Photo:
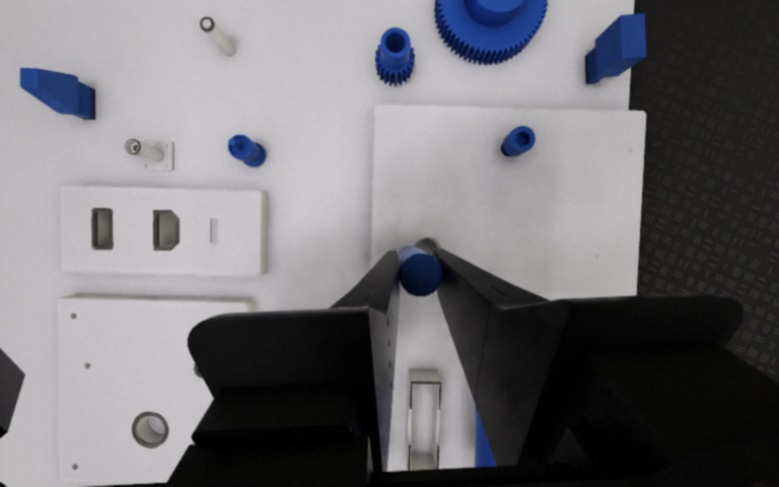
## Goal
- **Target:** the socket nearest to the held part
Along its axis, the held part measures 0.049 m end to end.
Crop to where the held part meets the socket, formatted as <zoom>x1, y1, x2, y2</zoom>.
<zoom>360, 200, 470, 310</zoom>
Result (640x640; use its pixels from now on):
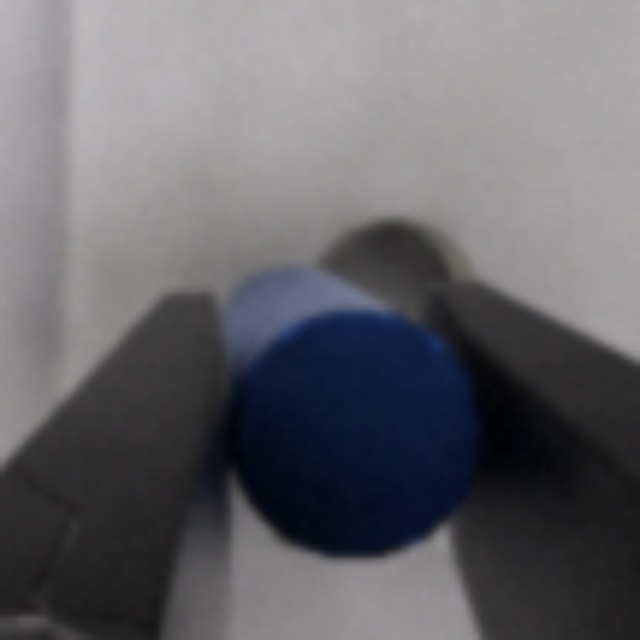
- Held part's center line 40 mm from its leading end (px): (340, 413)
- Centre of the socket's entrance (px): (393, 306)

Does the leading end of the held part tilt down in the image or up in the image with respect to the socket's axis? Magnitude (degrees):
Up, 1.2 degrees

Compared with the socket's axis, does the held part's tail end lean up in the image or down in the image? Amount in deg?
Down, 1.2 degrees
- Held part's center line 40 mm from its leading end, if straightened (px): (340, 401)

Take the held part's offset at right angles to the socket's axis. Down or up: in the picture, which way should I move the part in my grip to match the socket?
up

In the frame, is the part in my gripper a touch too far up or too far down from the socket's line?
down
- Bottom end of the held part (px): (292, 347)
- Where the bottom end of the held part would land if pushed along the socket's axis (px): (292, 347)
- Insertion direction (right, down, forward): [0.00, -0.03, 1.00]

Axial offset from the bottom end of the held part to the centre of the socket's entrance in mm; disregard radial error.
Hard to tell when looking along the axis: roughly 0 to 8 mm. A look from the side would help.
